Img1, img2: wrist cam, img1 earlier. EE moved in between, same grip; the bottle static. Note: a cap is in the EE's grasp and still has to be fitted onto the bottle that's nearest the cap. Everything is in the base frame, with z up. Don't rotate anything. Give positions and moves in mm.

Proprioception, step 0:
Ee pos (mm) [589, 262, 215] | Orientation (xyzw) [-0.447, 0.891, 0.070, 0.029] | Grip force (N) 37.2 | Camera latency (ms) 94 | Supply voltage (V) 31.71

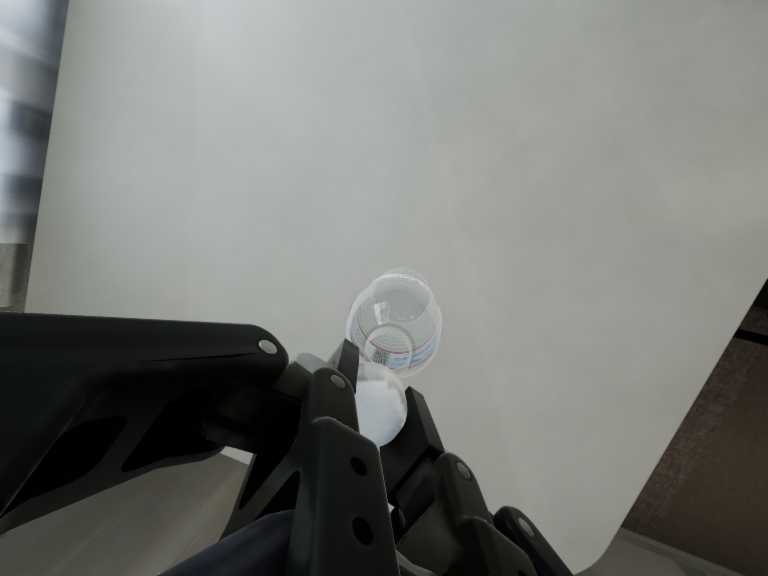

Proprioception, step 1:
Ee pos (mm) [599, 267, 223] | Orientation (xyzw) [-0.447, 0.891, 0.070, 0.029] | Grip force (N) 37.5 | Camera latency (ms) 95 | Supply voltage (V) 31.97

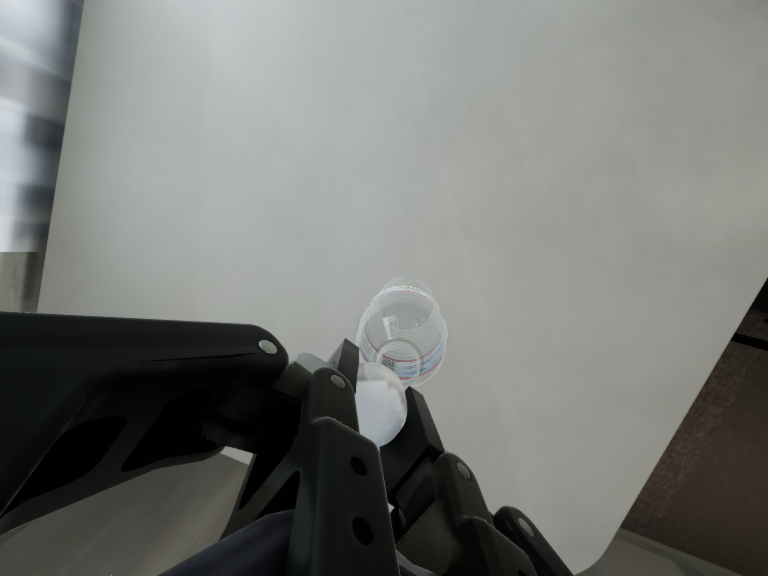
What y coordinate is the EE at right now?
267
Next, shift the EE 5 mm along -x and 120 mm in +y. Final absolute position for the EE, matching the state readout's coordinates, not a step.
[594, 387, 223]
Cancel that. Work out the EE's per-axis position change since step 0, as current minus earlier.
[10, 5, 8]
